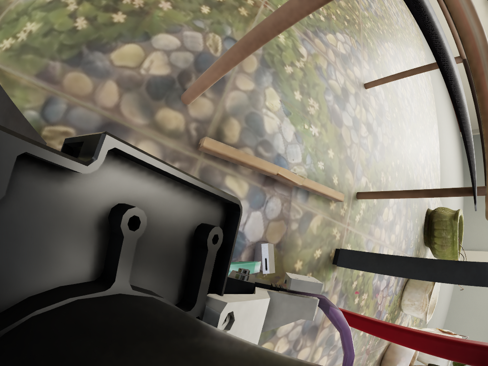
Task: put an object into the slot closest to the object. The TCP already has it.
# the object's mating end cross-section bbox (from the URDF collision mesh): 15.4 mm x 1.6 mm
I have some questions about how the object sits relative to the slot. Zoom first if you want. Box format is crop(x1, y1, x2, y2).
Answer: crop(200, 220, 300, 320)
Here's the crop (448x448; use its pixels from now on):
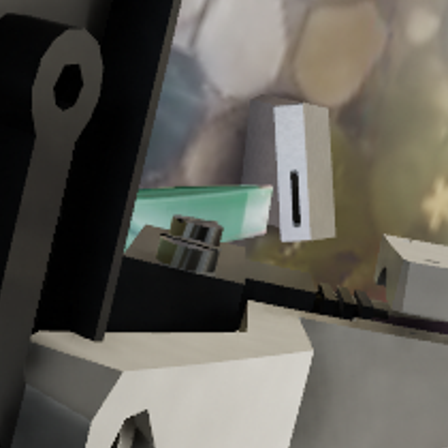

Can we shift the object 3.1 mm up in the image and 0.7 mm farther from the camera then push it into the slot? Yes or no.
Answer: No. Tilt the object's tail end 4 deg closer to the camera, pivoting on its leading end. Turn it 14 deg counterclockwise, as seen from its tail end. Then make that move, and guide it straight in.

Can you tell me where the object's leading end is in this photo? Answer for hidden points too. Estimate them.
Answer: [267, 209]

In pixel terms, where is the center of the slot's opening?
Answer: [295, 198]

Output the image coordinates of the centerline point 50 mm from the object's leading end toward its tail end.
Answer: [189, 216]

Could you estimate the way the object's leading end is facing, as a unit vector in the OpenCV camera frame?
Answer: [0.45, 0.27, 0.85]

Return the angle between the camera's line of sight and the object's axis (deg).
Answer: 23 deg

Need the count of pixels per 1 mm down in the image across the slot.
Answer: 3.1

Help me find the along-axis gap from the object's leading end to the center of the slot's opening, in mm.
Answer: 30.1 mm

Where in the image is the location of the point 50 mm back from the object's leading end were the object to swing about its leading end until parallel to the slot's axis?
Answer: [202, 212]

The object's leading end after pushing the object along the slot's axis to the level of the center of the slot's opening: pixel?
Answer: [297, 208]
